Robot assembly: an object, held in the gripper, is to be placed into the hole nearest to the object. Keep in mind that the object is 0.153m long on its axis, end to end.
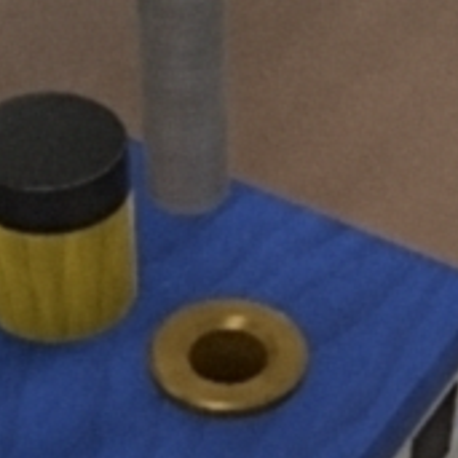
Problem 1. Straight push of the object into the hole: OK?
Not yet. Shift the object 4.0 mm right and 2.7 mm farther from the camera. Then slide it straight in.
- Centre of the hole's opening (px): [228, 349]
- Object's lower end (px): [188, 202]
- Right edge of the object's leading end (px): [226, 202]
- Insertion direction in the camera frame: [-0.07, 0.72, 0.69]
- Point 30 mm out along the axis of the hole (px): [229, 121]
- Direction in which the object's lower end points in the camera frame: [-0.05, 0.72, 0.69]
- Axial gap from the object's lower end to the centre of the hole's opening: 22.2 mm
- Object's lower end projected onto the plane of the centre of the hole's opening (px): [190, 367]
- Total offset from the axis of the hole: 4.8 mm
